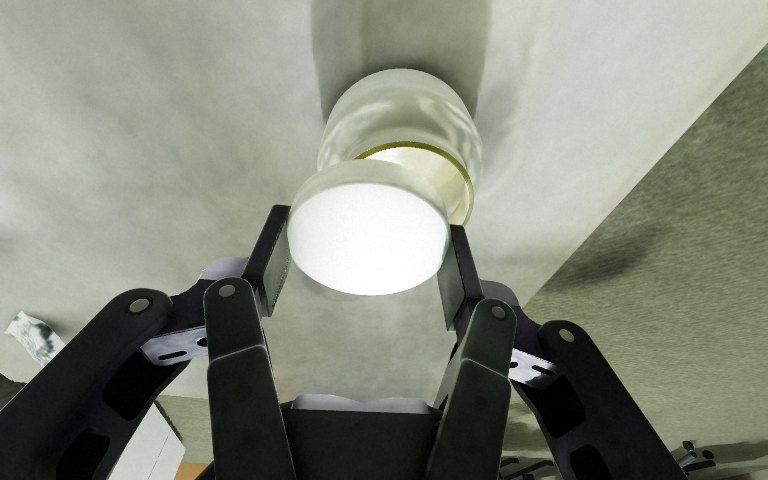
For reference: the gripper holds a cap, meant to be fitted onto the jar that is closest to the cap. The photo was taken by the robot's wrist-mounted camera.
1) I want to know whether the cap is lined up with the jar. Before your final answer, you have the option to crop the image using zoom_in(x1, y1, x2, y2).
zoom_in(180, 40, 500, 360)
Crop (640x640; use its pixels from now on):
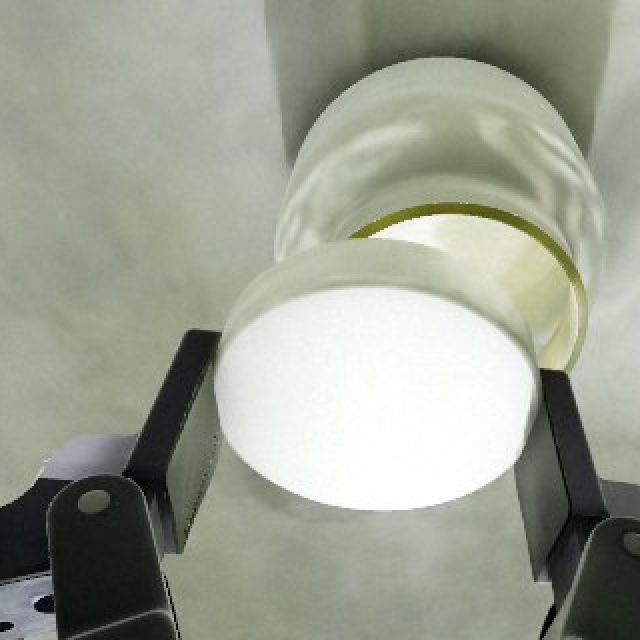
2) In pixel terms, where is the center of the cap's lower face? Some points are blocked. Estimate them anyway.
(379, 373)
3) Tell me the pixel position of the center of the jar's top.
(445, 339)
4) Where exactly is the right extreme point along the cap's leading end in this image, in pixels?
(533, 373)
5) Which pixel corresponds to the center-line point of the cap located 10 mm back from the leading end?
(377, 408)
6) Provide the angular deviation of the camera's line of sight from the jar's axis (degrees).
36.8°
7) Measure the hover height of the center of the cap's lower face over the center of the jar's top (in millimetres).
5.6 mm
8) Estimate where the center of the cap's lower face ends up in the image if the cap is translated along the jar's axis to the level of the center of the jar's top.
(380, 356)
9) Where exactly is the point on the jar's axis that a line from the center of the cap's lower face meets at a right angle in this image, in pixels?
(446, 356)
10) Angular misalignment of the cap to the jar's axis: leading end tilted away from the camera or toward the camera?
toward
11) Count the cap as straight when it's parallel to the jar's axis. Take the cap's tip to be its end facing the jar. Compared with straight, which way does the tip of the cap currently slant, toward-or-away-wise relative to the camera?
Toward the camera
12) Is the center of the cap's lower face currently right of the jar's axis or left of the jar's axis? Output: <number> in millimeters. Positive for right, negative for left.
-13.8
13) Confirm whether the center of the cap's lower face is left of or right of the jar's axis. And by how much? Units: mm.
left, 13.8 mm
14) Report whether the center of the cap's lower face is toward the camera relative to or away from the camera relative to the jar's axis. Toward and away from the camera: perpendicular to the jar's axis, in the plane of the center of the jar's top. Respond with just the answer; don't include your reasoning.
away
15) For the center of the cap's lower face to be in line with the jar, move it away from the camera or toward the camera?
toward
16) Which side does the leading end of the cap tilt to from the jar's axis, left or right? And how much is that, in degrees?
right, 0.2°
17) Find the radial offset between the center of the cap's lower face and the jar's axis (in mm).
14.4 mm
